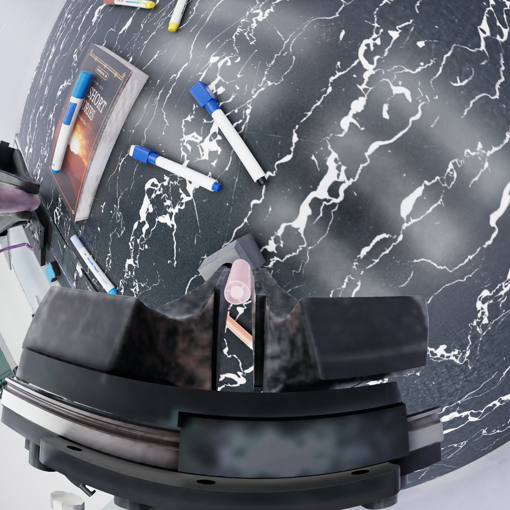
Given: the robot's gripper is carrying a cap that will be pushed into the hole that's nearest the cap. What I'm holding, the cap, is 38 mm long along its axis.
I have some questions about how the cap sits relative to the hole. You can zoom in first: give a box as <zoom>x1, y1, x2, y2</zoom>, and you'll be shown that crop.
<zoom>190, 220, 290, 320</zoom>
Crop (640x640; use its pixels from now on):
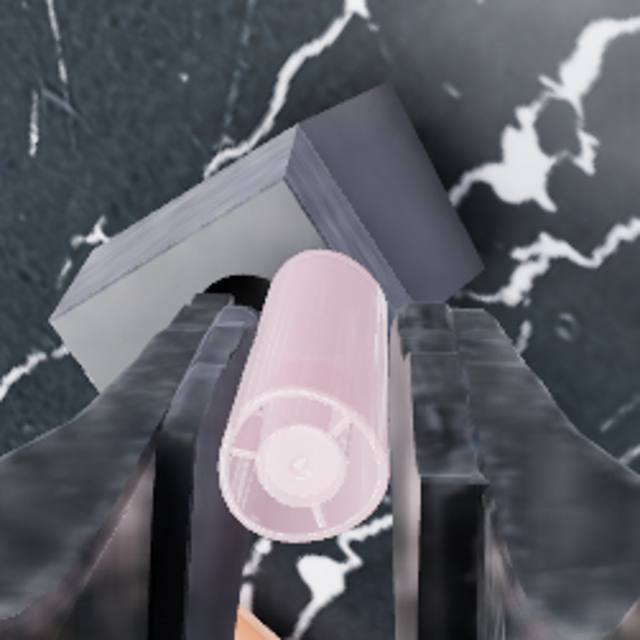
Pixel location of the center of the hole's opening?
(249, 341)
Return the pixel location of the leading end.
(324, 308)
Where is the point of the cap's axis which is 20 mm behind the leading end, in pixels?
(313, 381)
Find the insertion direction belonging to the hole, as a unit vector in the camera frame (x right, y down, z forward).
[-0.02, -0.26, 0.97]
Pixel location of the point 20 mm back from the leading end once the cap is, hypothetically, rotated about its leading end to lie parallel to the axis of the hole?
(316, 381)
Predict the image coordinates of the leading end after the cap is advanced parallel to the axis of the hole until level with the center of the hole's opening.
(325, 300)
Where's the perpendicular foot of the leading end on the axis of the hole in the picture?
(247, 350)
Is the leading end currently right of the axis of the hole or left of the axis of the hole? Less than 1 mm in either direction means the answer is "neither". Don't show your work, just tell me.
Right
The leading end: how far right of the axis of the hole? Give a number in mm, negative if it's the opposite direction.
6.6
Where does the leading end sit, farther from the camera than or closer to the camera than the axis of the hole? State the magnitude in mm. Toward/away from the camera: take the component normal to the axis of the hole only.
5.6 mm closer
